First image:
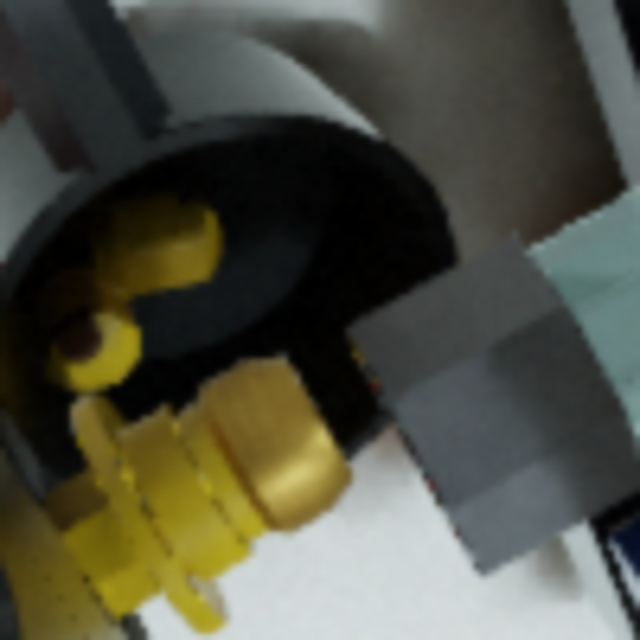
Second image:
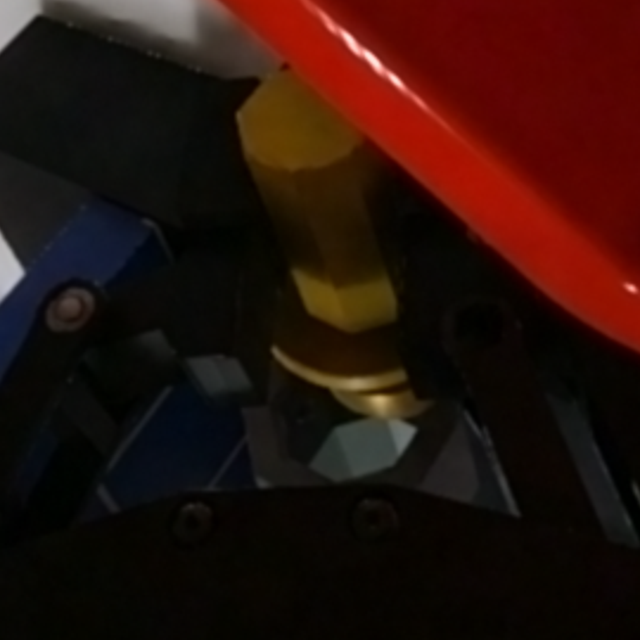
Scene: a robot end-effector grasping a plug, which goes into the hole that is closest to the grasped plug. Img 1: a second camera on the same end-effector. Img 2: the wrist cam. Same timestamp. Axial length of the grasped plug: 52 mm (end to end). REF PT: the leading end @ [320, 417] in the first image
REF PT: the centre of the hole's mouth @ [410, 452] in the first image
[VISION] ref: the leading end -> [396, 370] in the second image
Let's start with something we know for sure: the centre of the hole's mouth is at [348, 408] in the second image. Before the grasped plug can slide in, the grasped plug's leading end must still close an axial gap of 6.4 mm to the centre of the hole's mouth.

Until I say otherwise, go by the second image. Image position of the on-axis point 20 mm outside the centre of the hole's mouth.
[318, 327]
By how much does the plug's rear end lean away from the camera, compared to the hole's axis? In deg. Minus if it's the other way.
-0.7
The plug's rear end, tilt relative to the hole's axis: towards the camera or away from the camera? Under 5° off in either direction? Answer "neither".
neither
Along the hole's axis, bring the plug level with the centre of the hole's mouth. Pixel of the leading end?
[404, 395]
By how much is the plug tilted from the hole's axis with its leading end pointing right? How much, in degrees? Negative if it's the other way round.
1.1
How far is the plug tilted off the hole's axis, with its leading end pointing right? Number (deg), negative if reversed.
1.1
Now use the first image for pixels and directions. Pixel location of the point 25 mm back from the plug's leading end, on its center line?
[114, 536]
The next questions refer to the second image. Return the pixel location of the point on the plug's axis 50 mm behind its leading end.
[312, 125]
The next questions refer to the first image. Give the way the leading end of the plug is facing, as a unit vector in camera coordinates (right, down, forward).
[0.87, -0.50, -0.02]
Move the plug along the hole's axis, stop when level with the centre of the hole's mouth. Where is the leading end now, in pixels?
[374, 387]
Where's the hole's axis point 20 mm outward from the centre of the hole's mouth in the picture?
[243, 544]
